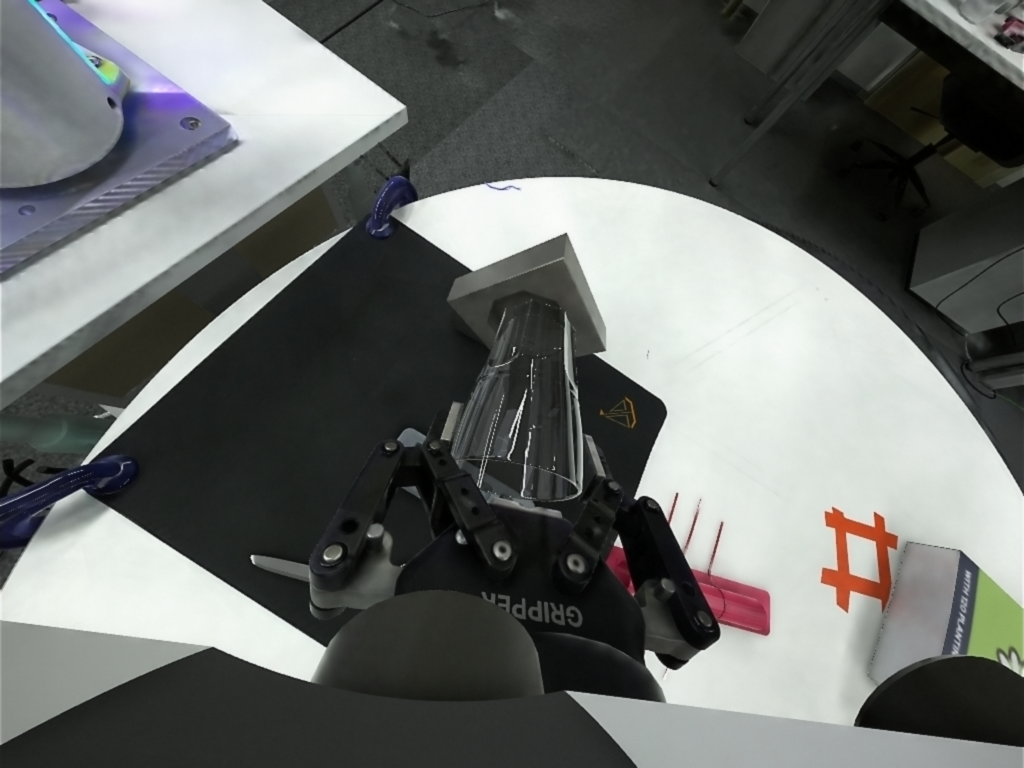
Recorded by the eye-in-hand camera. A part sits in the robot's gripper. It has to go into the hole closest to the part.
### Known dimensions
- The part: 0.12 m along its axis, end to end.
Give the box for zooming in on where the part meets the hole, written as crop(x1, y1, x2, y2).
crop(370, 220, 660, 510)
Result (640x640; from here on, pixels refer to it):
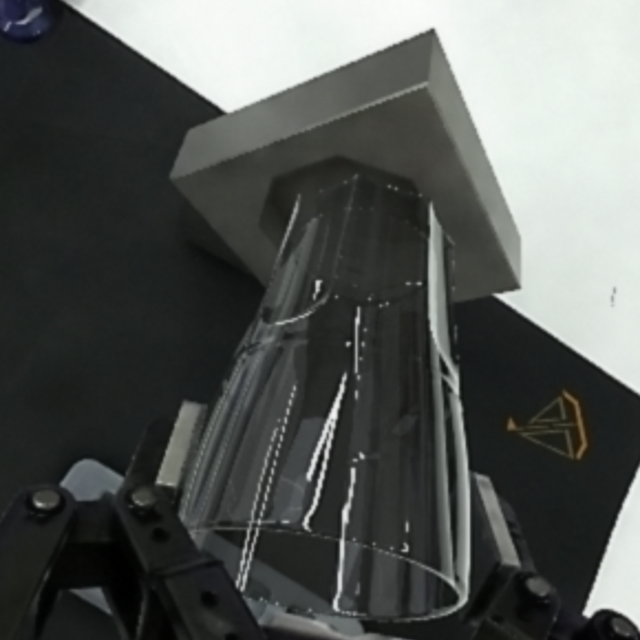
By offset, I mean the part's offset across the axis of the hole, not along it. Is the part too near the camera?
Yes
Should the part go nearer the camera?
No
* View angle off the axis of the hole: 46.6°
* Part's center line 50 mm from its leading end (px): x=347, y=355
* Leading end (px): x=367, y=239
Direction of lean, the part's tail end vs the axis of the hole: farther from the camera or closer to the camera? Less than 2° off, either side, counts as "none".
none
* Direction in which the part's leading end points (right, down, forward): [0.17, -0.83, 0.53]
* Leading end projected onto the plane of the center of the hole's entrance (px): x=369, y=226
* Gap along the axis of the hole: 6.0 mm
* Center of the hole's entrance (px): x=346, y=228
